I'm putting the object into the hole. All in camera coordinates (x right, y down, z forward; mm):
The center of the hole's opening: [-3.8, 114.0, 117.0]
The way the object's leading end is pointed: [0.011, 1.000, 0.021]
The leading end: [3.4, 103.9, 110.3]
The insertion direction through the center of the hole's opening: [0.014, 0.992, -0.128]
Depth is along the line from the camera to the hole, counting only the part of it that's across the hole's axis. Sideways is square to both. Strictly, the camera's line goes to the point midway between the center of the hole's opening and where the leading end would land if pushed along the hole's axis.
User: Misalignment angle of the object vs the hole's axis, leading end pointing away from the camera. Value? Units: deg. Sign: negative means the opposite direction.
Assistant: 9

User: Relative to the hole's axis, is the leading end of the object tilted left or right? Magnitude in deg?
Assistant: 0°

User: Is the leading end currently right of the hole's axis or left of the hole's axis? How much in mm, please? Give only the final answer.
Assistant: right, 7.2 mm

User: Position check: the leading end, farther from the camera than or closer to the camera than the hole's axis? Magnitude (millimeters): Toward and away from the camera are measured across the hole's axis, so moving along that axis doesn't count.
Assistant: closer, 8.0 mm
